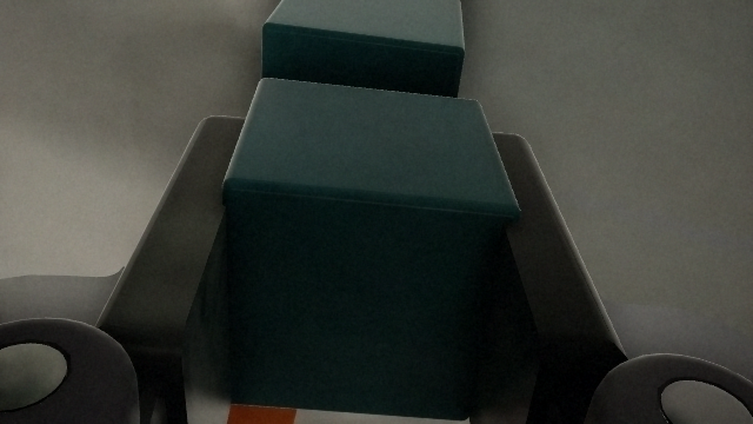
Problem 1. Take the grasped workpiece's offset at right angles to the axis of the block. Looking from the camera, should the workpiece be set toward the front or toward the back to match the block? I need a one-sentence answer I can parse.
It should be set toward the front.
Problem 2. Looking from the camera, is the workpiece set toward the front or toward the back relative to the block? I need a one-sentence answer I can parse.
It is set toward the back.
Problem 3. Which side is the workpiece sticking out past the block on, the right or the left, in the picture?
right
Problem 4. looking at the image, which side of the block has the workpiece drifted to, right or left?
right
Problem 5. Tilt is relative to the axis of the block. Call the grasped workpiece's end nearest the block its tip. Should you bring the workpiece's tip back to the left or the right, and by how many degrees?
The right, 5.1°
